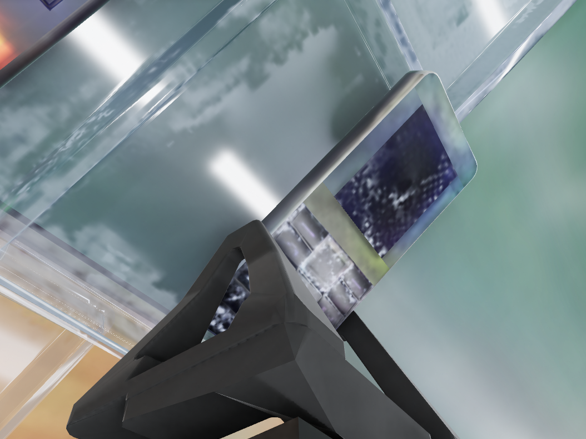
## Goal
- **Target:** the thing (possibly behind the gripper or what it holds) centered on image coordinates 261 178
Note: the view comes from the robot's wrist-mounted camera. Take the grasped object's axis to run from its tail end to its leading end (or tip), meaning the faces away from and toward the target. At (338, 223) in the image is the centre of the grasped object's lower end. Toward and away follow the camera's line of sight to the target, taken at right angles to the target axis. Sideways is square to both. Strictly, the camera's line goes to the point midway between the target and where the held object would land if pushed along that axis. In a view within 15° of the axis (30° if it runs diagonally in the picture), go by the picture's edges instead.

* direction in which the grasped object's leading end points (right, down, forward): [-0.56, -0.36, 0.75]
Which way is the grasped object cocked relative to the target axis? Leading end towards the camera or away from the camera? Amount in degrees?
towards, 2°
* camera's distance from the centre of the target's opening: 17.8 cm
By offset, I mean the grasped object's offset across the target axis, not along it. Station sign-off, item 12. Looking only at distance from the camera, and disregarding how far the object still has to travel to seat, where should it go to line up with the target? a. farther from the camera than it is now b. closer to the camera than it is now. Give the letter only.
b
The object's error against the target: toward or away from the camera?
Away
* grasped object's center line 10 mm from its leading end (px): (351, 230)
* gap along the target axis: 9 mm
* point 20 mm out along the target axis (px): (283, 190)
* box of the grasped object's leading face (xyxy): [180, 66, 457, 366]
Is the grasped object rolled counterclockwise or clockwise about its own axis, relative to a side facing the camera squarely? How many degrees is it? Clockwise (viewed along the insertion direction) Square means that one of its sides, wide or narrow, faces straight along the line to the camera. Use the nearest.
clockwise, 19°
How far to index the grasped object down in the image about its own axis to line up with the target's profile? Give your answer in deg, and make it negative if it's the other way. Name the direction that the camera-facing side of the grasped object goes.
-1
